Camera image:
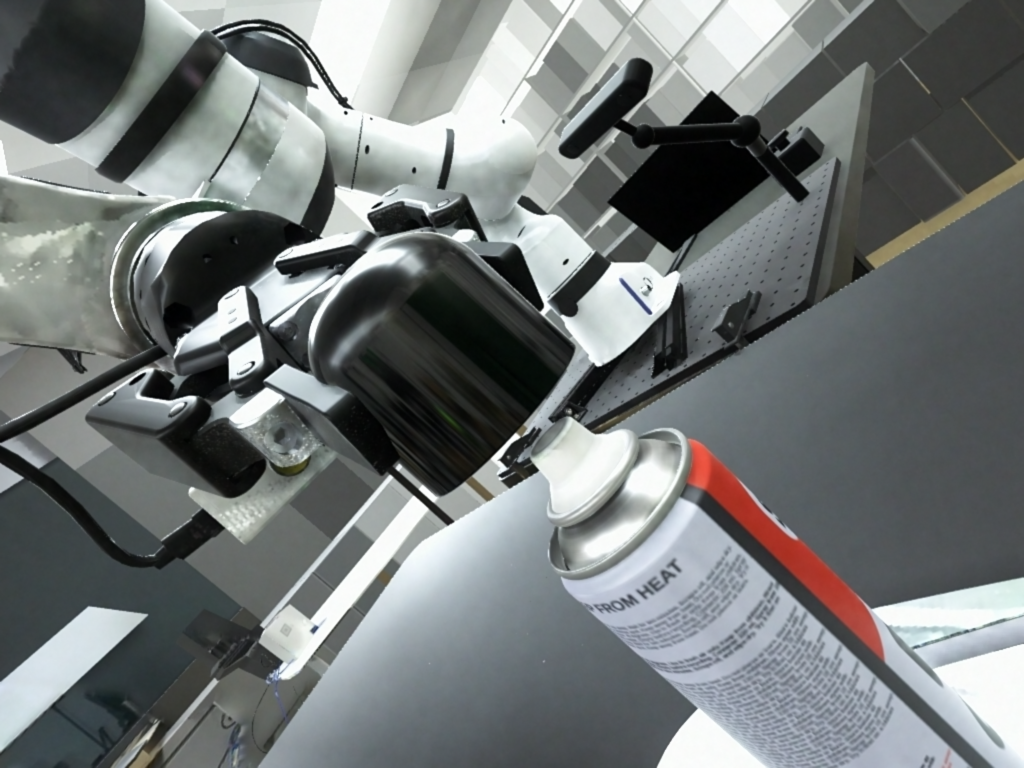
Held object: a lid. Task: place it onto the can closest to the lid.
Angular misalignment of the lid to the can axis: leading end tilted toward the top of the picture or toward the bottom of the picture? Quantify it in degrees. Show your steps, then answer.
Leading end at x=504, y=418
50 mm back along its center line: x=360, y=286
If it were straight, that would be at x=361, y=285
The difference has a component of 1.4 px toward the bottom of the picture
At about 3.95 px/mm, that's 1.4 / 3.95 = 0.4 mm
Its back end leans asin(0.4 / 50) = 0° that way
Answer: 0°

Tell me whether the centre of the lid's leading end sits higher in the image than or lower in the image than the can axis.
Lower
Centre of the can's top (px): x=548, y=436
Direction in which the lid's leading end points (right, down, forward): [0.73, 0.68, 0.11]
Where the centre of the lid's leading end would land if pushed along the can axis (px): x=536, y=447
